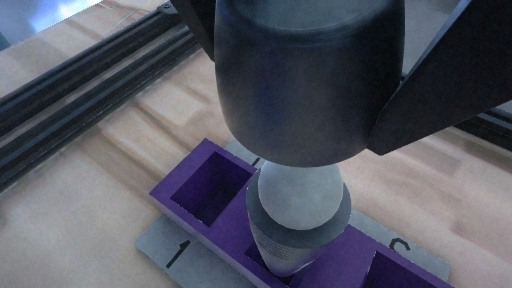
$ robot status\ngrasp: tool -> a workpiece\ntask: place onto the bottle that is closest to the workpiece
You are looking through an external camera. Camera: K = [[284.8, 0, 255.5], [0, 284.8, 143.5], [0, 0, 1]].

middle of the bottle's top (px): (304,163)
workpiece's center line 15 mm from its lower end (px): (304,47)
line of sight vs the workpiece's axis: 37.9°
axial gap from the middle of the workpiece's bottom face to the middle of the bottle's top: 3.31 cm
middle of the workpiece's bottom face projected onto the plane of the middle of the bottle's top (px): (293,158)

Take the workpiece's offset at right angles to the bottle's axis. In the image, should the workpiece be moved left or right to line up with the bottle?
Right

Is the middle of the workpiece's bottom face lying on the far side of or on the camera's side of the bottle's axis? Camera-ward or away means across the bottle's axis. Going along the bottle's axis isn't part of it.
far side

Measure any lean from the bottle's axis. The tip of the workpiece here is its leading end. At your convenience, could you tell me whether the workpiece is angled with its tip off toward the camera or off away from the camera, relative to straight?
Away

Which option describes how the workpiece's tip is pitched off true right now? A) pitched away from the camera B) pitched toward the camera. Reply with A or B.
A

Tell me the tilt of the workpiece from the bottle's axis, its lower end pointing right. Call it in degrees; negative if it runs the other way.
+4.0

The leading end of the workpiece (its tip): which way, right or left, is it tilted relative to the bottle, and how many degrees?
Right, 4.0°
